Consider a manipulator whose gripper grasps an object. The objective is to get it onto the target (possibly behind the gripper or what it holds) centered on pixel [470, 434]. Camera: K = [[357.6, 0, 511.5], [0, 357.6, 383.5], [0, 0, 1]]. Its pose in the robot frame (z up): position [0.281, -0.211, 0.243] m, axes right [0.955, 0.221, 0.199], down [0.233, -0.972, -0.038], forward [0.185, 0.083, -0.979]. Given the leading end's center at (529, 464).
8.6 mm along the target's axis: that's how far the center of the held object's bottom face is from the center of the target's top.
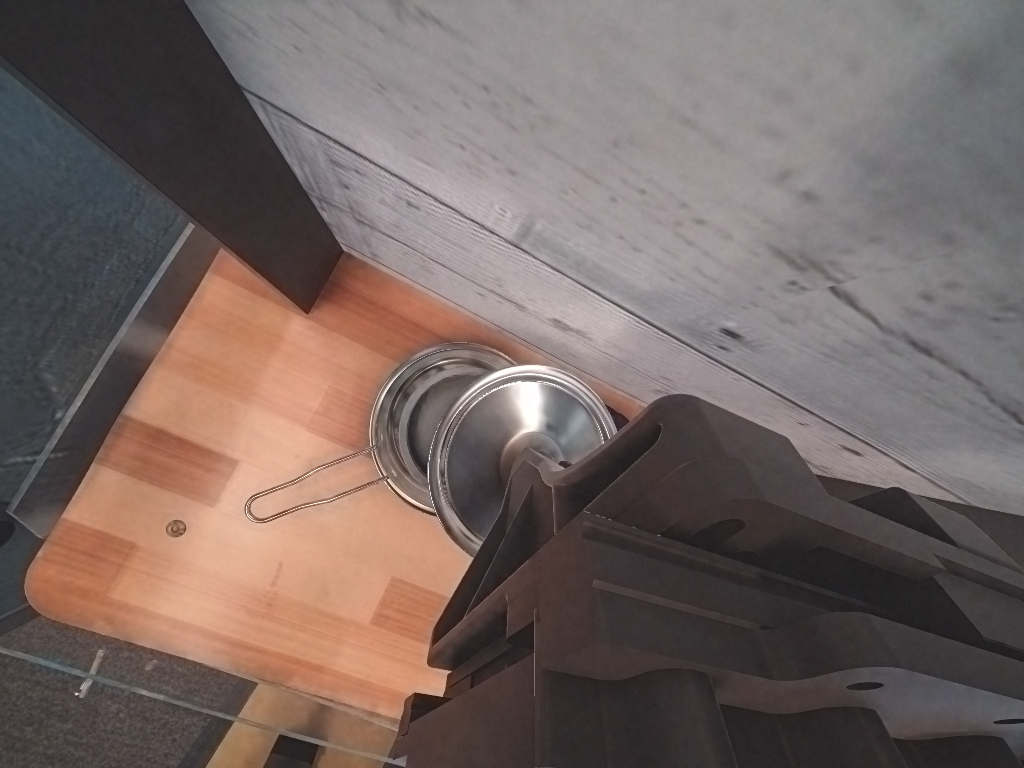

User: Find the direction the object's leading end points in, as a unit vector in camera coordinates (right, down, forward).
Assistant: [-0.26, 0.04, 0.96]
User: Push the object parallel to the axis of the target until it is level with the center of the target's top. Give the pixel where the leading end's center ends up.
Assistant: (525, 461)
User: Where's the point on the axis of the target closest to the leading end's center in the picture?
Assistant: (471, 436)
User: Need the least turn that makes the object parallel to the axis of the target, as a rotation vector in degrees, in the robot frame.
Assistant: [1, -4, 0]
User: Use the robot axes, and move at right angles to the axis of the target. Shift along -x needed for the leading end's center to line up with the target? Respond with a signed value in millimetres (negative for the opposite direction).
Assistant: 30
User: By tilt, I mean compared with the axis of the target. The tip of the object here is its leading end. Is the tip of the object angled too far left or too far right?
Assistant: Too far left
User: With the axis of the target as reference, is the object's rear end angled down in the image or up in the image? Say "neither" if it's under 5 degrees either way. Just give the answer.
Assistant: neither
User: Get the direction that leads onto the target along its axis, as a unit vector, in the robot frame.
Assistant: [0.00, 0.00, -1.00]
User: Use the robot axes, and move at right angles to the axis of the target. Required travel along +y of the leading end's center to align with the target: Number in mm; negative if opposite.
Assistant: 7
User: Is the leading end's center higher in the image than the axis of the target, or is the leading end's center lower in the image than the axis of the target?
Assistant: lower
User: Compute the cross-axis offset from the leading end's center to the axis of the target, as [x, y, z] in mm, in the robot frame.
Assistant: [-30.4, 7.2, 0.0]
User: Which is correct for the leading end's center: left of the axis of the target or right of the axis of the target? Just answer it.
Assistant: right
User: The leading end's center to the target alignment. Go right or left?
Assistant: left
